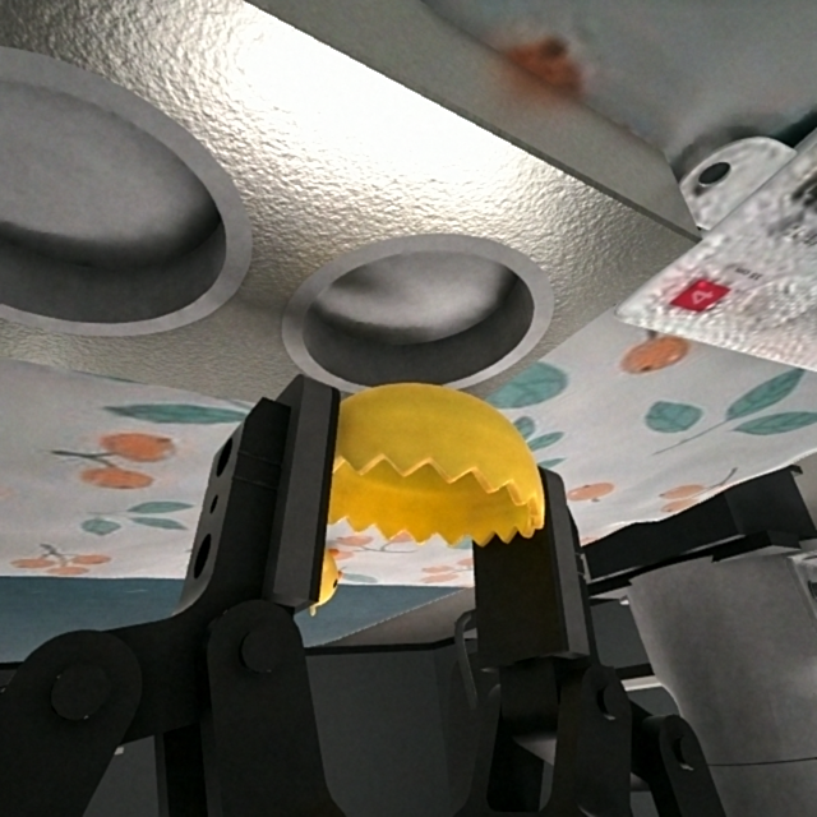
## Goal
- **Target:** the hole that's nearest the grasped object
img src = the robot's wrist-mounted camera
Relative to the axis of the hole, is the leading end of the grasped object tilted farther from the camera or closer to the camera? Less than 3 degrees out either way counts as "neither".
neither
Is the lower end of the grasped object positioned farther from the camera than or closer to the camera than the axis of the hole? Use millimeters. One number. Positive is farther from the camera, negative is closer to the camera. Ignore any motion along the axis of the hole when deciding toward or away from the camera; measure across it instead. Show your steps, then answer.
Leading end at (425, 411), hole at (419, 331)
Gap along the axis ≈ 15.6 mm
Pushed straight in, it lands at (416, 346)
Its miss has a component of 14.5 px farther from the camera
Scale that way ≈ 2.72 px/mm
Offset = 14.5 / 2.72 = 5.3 mm
=> 5.3
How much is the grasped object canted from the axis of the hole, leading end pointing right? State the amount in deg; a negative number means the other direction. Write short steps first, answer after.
Leading end at (425, 411)
20 mm back along its center line: (414, 508)
If it were straight, that would be at (438, 506)
The difference has a component of 24.7 px left
At about 5.4 px/mm, that's 24.7 / 5.4 = 4.6 mm
Its rear end leans asin(4.6 / 20) = 13° that way, so its leading end points right
=> 13
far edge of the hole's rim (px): (426, 387)
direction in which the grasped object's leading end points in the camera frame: [0.12, -0.90, 0.43]
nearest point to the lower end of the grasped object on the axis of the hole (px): (428, 398)
